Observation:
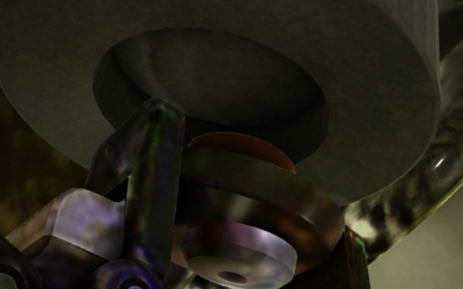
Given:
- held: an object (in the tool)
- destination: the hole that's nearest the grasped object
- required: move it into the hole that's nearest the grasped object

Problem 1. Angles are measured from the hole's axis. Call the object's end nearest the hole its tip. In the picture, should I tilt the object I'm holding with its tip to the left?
Yes
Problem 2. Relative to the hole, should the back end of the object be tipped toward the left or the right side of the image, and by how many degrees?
Toward the right side, 4 degrees
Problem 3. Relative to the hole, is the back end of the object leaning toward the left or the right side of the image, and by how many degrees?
Toward the left side, 4 degrees
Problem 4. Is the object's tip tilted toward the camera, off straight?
Yes.
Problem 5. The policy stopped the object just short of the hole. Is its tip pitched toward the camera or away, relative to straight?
Its tip is pitched toward the camera.
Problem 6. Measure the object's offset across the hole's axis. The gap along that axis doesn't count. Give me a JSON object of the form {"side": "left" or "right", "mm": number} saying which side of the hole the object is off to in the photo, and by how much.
{"side": "right", "mm": 8.8}
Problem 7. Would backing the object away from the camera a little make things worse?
Yes
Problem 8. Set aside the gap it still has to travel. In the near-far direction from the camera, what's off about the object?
It's too far from the camera.
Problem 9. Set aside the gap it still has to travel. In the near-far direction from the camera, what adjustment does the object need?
Move it nearer the camera.
